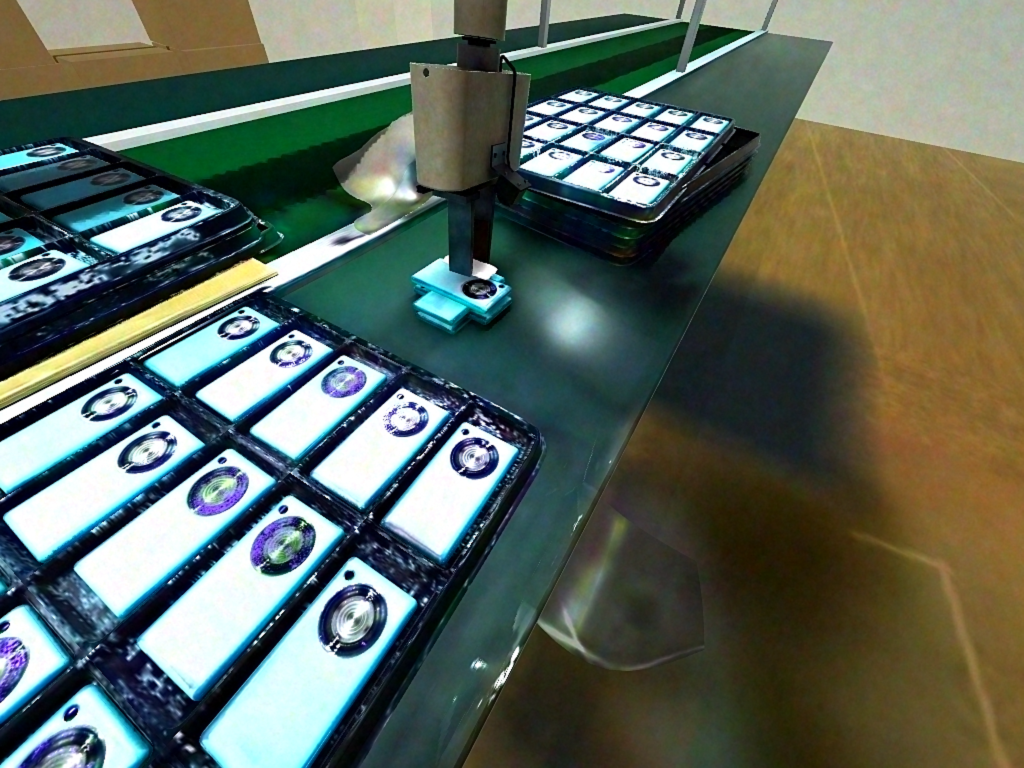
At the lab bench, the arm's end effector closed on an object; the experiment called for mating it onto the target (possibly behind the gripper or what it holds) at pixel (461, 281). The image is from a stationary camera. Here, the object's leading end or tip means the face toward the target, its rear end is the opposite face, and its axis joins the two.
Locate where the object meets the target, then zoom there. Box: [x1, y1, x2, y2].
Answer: [340, 180, 560, 400]
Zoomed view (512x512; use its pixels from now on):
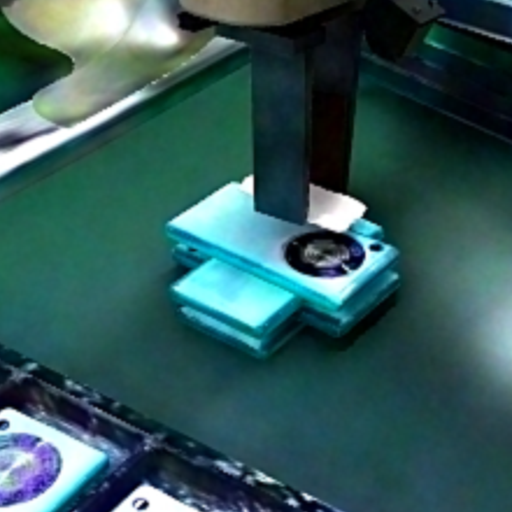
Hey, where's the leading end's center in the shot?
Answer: (302, 202)
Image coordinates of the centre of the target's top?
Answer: (281, 235)
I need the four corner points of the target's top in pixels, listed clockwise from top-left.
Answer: (164, 223), (233, 178), (399, 247), (337, 300)
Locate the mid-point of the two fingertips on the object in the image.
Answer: (301, 202)
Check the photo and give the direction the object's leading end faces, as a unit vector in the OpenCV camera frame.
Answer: [-0.19, 0.73, 0.65]
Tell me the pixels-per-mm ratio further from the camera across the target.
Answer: 1.2
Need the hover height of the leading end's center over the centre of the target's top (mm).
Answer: 11.0 mm
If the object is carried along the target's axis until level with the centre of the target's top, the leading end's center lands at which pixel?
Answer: (302, 221)
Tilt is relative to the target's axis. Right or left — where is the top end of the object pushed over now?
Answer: It is pushed over to the right.
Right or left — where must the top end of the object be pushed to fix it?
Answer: It must be pushed to the left.
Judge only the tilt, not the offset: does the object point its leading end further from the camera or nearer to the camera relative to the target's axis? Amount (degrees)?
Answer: Nearer, 5 degrees
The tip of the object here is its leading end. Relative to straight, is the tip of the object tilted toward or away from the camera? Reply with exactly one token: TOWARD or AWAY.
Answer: TOWARD
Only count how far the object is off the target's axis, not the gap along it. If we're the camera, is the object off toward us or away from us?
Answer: away from us
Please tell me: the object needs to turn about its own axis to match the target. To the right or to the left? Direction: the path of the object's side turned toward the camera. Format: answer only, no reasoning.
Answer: Left
